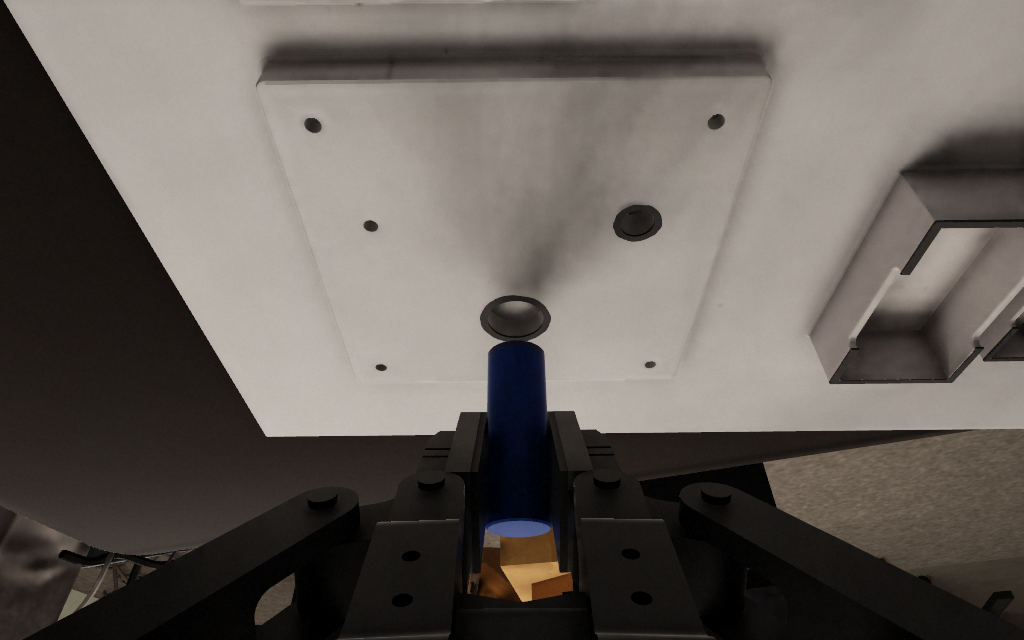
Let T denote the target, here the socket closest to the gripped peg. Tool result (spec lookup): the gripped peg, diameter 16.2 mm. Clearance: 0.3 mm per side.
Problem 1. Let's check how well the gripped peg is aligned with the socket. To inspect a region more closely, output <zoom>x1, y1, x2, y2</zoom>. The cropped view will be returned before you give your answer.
<zoom>320, 260, 690, 630</zoom>
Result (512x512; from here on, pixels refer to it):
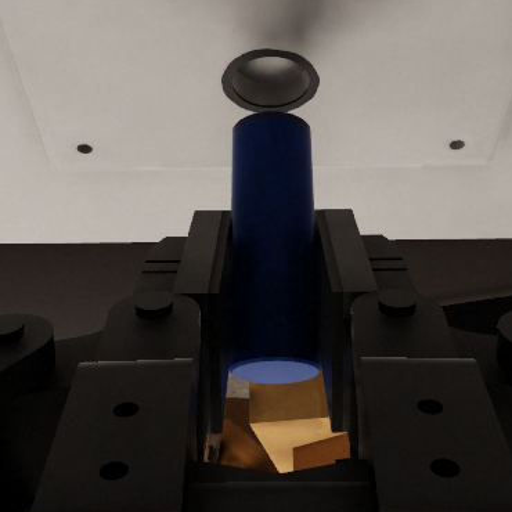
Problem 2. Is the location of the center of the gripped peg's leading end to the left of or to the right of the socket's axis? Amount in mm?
0.0 mm
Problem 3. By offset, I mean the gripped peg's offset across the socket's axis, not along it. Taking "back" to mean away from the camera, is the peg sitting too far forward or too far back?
too far forward
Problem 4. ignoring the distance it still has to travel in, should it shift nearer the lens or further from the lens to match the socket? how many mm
further from the lens, 3.1 mm
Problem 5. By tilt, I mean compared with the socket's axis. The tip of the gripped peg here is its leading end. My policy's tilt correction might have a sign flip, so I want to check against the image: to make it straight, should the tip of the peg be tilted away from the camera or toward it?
The tip should be tilted away from the camera.
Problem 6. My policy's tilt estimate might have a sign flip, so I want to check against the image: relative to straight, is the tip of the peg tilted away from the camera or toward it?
The tip is tilted toward the camera.
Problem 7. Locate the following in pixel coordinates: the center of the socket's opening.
[270, 83]
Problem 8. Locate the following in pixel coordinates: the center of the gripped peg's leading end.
[271, 130]
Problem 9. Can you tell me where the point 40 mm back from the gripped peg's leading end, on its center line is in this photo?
[274, 322]
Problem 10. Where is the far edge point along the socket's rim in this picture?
[271, 108]
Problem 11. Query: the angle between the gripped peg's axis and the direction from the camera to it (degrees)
60 degrees
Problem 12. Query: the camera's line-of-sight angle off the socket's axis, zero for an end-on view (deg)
49 degrees
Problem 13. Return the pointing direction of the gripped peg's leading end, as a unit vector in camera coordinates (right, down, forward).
[-0.01, -0.83, 0.55]
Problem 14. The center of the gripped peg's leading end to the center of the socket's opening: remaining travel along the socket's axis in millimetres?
15.6 mm
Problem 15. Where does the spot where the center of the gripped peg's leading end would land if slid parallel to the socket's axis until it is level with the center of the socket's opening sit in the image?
[270, 73]
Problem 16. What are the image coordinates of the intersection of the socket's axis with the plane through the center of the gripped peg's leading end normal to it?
[271, 139]
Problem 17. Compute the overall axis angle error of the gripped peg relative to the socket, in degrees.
8 degrees
